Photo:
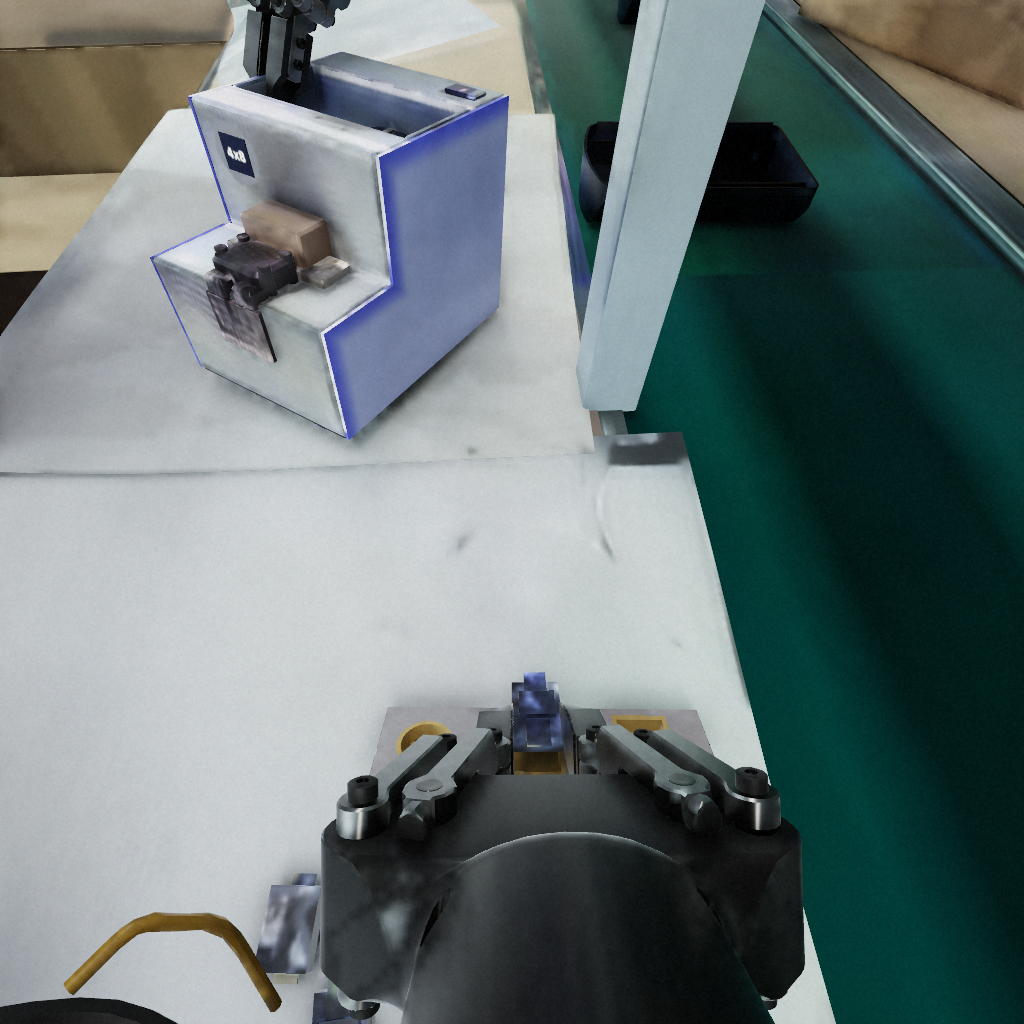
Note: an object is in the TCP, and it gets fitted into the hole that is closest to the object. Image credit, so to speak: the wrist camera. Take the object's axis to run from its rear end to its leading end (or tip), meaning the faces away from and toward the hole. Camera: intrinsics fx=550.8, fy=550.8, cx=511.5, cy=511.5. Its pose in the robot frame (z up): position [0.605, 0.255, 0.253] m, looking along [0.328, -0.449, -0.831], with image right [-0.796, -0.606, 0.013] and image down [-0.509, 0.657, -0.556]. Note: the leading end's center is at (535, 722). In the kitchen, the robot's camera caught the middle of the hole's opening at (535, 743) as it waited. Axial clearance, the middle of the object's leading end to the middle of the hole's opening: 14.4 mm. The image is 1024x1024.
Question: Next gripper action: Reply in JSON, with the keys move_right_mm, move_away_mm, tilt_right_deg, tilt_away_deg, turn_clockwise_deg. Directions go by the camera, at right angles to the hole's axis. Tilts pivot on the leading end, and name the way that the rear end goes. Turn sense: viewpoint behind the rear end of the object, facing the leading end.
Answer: {"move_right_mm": -0.1, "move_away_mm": 2.4, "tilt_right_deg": -1, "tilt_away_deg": 6, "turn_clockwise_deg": 2}
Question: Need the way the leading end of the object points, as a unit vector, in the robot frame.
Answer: [-0.25, 0.33, -0.91]
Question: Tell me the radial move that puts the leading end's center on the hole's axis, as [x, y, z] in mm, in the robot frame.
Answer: [1.1, -1.7, -1.2]
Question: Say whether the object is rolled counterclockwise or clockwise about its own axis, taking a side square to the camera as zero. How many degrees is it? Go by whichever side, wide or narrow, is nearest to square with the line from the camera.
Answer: counterclockwise, 5.8°
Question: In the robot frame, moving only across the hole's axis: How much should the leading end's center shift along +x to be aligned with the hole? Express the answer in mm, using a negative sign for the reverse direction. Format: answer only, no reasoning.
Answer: 1
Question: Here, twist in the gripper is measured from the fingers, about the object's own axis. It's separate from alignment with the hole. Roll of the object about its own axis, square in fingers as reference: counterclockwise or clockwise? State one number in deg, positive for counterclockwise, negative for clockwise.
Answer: 0.7
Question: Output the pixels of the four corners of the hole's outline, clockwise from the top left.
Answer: (511, 718), (556, 719), (561, 771), (510, 771)
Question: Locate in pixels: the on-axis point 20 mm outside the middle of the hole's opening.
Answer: (536, 708)
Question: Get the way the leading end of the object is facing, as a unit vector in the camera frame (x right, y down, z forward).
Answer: [-0.01, 0.85, 0.53]
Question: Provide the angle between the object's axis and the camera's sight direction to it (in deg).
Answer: 37.3°
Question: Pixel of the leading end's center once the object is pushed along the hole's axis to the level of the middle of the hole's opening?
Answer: (535, 748)
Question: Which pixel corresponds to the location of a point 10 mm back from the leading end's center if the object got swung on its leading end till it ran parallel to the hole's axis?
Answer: (536, 704)
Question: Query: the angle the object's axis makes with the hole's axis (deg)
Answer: 6.1°
